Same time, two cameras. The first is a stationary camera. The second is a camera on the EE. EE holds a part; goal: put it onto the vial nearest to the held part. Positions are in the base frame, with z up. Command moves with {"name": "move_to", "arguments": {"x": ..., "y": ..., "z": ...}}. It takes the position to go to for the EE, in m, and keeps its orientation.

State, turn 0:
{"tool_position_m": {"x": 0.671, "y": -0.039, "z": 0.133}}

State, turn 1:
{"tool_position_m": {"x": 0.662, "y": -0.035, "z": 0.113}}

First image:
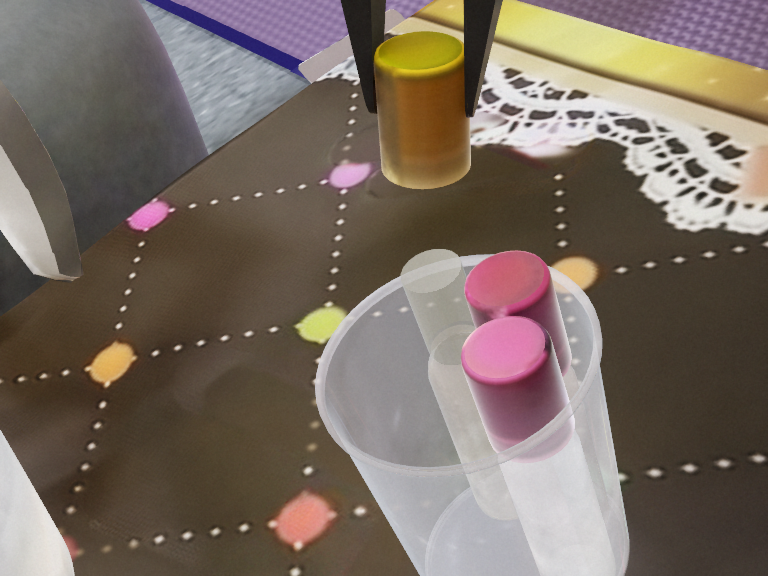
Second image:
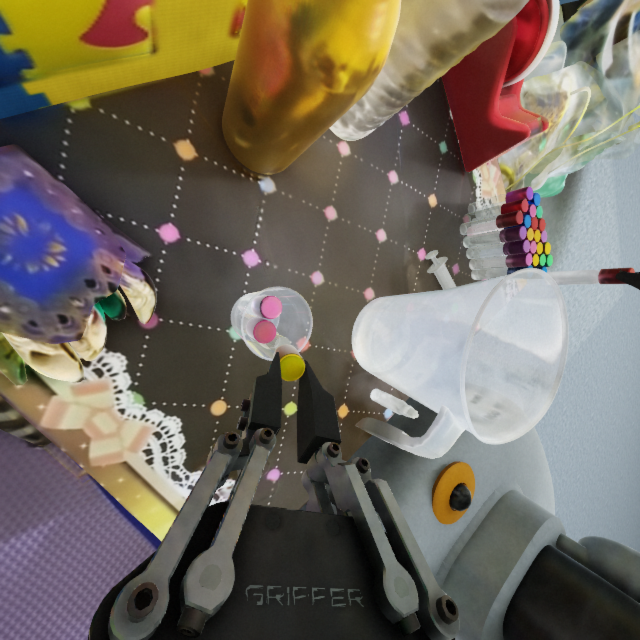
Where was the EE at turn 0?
{"x": 0.671, "y": -0.039, "z": 0.133}
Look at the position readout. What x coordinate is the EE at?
0.662 m
